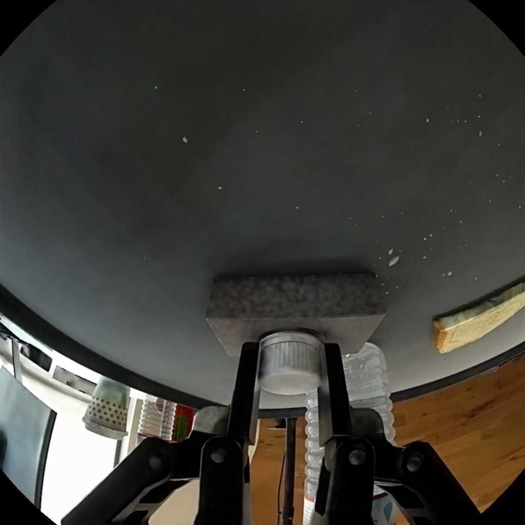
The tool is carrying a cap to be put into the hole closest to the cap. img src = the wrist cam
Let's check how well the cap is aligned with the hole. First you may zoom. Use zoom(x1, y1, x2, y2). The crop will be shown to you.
zoom(230, 310, 350, 430)
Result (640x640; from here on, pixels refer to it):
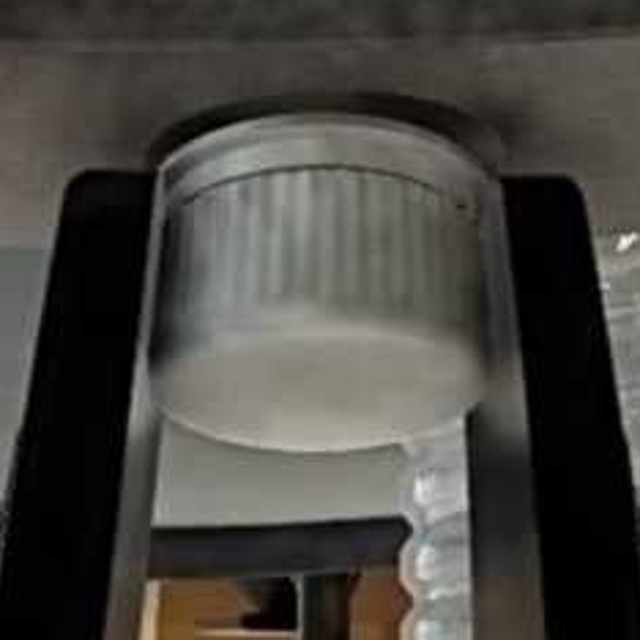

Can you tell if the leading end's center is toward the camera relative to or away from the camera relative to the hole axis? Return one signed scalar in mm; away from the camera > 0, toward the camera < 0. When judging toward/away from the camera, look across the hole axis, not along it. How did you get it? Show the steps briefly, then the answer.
Leading end at (318, 207), hole at (324, 169)
Gap along the axis ≈ 3.0 mm
Pushed straight in, it lands at (317, 172)
Its miss has a component of 2.8 px away from the camera
Scale that way ≈ 4.74 px/mm
Offset = 2.8 / 4.74 = 0.6 mm
So: 0.6

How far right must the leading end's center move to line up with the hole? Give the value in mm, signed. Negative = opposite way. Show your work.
Leading end at (318, 207), hole at (324, 169)
Gap along the axis ≈ 3.0 mm
Pushed straight in, it lands at (317, 172)
Its miss has a component of 6.6 px left
Scale that way ≈ 12.58 px/mm
Offset = 6.6 / 12.58 = 0.5 mm
So: 0.5

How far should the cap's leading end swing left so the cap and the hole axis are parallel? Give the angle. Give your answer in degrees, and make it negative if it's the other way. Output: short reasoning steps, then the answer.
Leading end at (318, 207)
10 mm back along its center line: (317, 319)
If it were straight, that would be at (319, 327)
The difference has a component of 1.8 px left
At about 13.45 px/mm, that's 1.8 / 13.45 = 0.1 mm
Its tail end leans asin(0.1 / 10) = 1° that way, so its leading end points right
So: 1

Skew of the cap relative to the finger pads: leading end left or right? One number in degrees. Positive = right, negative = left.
0

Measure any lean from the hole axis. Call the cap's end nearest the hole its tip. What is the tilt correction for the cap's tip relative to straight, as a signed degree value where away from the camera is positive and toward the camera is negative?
-11°

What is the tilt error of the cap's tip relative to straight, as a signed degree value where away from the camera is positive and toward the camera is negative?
+11°
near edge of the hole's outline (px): (323, 91)
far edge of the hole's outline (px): (324, 230)
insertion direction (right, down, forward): [0.04, -0.74, 0.67]
